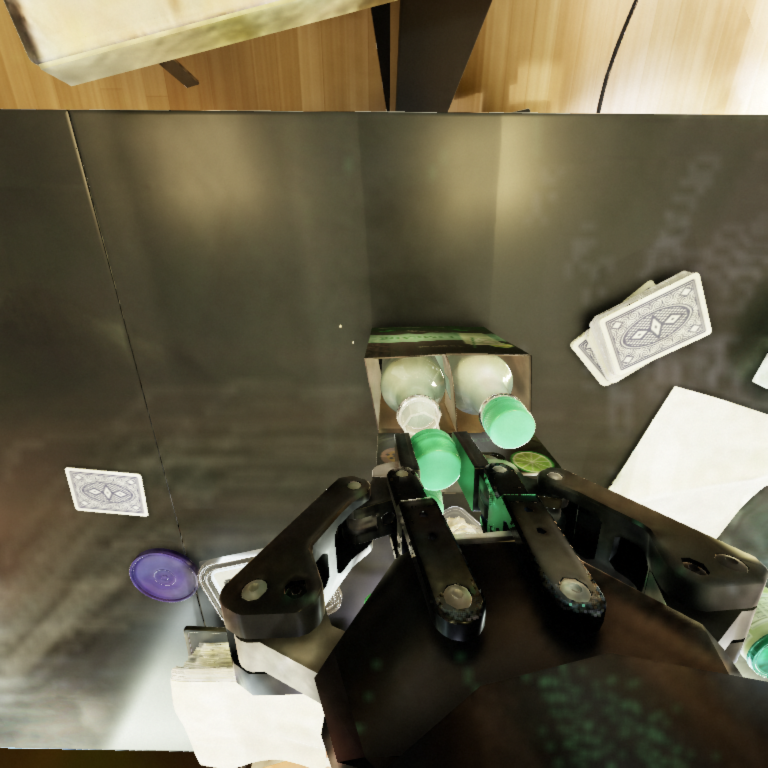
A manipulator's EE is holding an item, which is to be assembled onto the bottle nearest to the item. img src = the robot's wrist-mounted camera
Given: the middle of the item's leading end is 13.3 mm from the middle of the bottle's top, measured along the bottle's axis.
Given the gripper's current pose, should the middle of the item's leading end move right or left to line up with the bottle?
Left

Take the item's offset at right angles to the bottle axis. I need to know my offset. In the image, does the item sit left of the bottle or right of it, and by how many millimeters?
Right of it, 2 mm

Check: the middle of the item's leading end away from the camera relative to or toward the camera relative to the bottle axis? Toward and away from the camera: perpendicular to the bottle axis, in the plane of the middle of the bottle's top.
Away

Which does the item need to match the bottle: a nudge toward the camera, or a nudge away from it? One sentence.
It needs a nudge toward the camera.
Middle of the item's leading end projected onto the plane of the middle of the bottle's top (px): [426, 436]
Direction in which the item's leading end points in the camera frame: [-0.05, -0.41, 0.91]
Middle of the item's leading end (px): [429, 448]
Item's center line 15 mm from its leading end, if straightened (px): [433, 465]
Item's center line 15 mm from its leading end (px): [435, 466]

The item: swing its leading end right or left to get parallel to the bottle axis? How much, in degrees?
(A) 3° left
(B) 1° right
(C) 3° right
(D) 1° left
C

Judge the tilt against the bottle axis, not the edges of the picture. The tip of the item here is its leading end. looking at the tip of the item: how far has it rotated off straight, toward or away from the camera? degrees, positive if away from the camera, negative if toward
-5°
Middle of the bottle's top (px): [421, 428]
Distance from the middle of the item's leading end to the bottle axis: 6 mm
